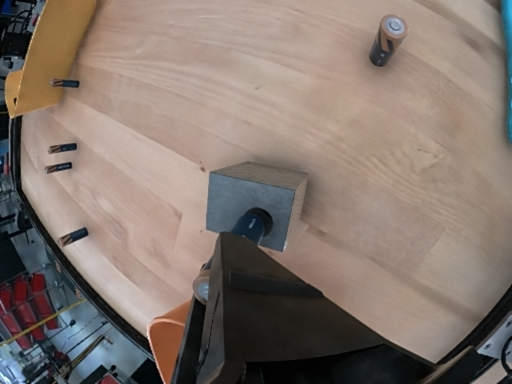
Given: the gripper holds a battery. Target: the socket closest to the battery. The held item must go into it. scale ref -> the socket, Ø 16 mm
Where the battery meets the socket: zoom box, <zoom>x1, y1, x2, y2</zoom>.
<zoom>200, 170, 300, 270</zoom>
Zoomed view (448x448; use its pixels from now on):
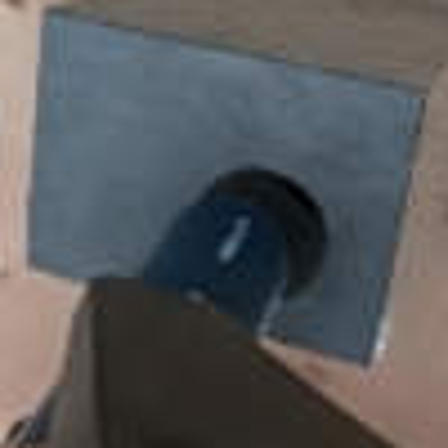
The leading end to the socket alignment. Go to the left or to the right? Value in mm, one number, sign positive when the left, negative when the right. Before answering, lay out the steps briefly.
Leading end at (227, 254), socket at (258, 236)
Gap along the axis ≈ 3.6 mm
Pushed straight in, it lands at (238, 243)
Its miss has a component of 20.6 px to the left
Scale that way ≈ 8.58 px/mm
Offset = 20.6 / 8.58 = 2.4 mm
Final answer: -2.4
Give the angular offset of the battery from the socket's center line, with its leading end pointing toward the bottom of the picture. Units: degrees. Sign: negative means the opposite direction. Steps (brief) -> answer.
Leading end at (227, 254)
10 mm back along its center line: (202, 298)
If it were straight, that would be at (192, 290)
The difference has a component of 7.0 px toward the bottom of the picture
At about 9.06 px/mm, that's 7.0 / 9.06 = 0.8 mm
Its rear end leans asin(0.8 / 10) = 5° that way, so its leading end points toward the top of the picture
Final answer: -5
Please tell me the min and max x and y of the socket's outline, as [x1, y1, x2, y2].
[191, 167, 328, 303]
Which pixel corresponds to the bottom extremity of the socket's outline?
(258, 302)
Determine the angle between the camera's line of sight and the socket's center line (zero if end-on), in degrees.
28°
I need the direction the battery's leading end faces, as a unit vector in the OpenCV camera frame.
[0.23, -0.30, 0.93]
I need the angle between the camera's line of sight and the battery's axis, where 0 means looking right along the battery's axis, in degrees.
30°
